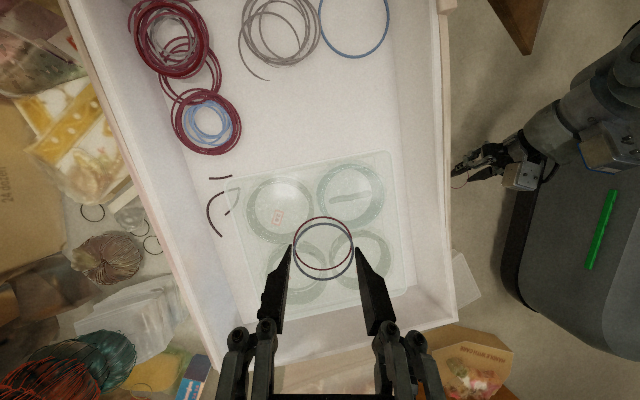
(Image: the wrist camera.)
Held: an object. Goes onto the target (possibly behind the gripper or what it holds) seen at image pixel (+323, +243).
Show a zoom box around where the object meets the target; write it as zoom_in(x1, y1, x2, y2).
zoom_in(160, 20, 540, 400)
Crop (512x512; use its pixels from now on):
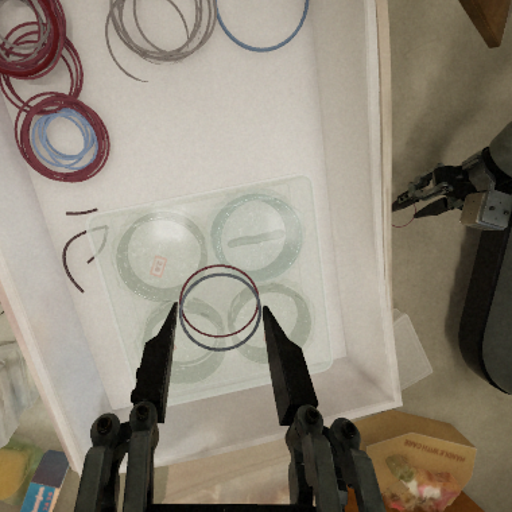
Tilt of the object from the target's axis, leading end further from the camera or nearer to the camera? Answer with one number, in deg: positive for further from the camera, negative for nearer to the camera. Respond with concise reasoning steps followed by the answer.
If it were straight, the object would be seen about 26° from end-on
It's seen about 23° from end-on
Its tail end leans 26 - 23 = 3° nearer to the camera, so its leading end points further from the camera
Answer: 3
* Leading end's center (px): (220, 312)
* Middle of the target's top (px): (220, 300)
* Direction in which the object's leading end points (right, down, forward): [-0.05, -0.15, 0.99]
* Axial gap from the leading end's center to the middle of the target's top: 18.5 mm
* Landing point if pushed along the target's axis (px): (218, 300)
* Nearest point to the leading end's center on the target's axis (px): (223, 312)
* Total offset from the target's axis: 1.7 mm
